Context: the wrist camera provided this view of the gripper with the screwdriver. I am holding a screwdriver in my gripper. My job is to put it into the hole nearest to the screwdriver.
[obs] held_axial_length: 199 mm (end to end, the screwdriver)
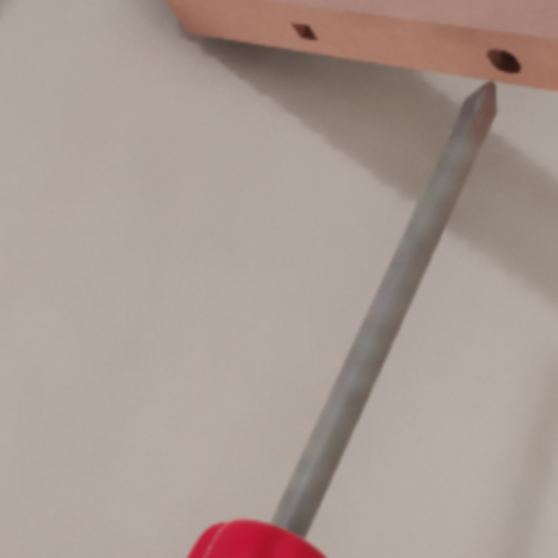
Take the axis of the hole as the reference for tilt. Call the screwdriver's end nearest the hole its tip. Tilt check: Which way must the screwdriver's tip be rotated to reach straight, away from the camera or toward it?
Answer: The tip must be rotated 15° toward the camera.
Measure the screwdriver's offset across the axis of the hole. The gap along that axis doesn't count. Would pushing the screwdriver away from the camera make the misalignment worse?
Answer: No
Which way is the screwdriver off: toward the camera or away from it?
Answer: Toward the camera, 2 mm.
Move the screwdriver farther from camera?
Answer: Yes
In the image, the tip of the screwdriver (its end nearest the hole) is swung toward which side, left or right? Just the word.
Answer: left
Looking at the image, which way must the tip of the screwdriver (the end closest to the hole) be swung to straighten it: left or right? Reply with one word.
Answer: right
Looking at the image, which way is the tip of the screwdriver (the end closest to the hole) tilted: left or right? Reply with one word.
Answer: left
